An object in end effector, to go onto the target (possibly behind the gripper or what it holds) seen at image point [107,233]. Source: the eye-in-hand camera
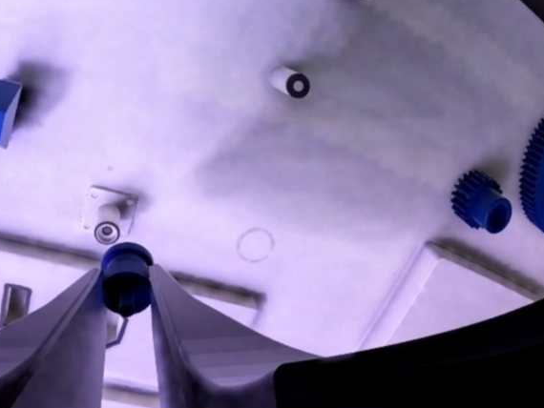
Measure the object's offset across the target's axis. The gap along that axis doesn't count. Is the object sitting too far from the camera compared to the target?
No
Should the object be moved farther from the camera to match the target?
Yes
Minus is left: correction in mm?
-6.3 mm
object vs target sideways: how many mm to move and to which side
6.3 mm, left
